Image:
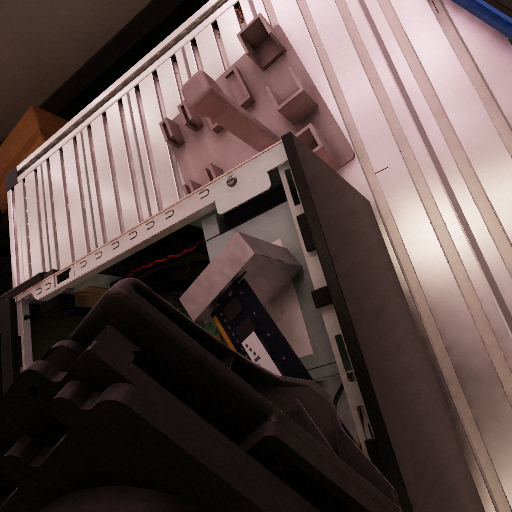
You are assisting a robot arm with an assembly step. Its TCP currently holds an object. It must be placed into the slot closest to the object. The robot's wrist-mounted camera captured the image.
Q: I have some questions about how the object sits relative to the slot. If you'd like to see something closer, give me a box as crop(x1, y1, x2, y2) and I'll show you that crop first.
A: crop(150, 240, 310, 400)
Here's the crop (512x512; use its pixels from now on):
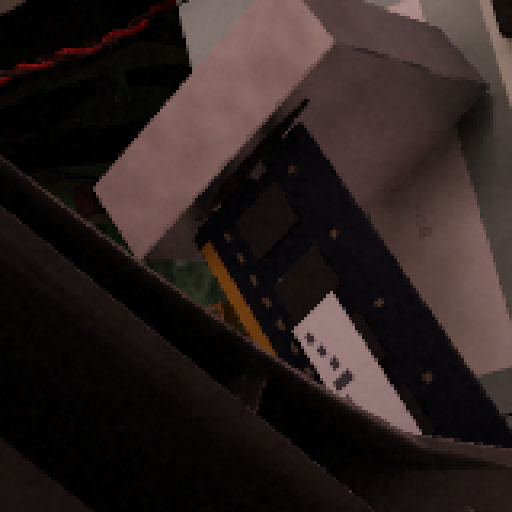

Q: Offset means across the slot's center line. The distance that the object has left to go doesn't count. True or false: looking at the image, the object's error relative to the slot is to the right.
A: False

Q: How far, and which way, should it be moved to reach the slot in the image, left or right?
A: 2.8 mm right

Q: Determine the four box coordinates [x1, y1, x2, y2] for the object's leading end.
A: [191, 121, 303, 236]

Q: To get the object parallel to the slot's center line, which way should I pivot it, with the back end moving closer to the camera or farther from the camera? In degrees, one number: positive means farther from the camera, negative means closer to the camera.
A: 3

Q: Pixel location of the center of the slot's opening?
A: (252, 161)

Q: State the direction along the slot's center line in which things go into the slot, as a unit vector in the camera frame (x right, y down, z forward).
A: [-0.55, -0.69, 0.48]

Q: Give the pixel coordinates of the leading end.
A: (246, 180)

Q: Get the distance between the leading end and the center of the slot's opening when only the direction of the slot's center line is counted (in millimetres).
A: 1.4

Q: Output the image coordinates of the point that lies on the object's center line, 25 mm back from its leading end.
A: (315, 291)

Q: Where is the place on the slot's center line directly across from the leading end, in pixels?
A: (256, 166)

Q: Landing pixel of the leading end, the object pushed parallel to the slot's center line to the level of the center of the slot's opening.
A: (242, 174)

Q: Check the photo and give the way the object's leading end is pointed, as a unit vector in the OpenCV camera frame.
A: [-0.50, -0.68, 0.53]

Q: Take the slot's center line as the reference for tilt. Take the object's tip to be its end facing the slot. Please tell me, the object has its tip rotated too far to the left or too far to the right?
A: Too far to the right.

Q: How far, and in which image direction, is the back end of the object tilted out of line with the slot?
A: 3° to the left
